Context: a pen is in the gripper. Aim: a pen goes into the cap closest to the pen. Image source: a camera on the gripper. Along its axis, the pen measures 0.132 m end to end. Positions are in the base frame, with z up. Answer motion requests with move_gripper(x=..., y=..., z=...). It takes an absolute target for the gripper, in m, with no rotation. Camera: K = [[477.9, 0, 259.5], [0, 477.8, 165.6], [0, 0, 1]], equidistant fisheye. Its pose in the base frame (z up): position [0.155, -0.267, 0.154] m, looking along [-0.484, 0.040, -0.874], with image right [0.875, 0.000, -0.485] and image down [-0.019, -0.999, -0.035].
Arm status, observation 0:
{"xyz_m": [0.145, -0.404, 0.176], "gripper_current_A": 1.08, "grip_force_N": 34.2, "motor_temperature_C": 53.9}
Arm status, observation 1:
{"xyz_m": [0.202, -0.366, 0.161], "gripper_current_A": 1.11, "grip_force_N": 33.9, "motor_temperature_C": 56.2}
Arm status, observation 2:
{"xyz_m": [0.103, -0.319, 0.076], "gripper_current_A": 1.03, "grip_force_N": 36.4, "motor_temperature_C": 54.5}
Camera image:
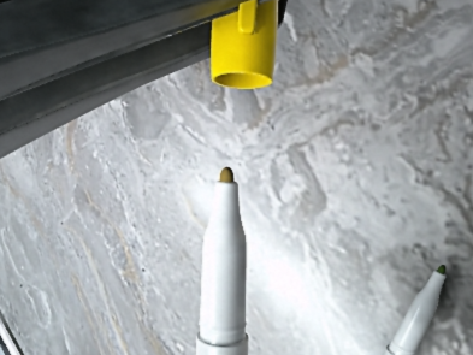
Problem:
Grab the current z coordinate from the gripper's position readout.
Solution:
0.076
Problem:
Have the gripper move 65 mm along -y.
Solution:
move_gripper(x=0.103, y=-0.384, z=0.076)
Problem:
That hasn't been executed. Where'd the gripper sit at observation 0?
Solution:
[0.145, -0.404, 0.176]
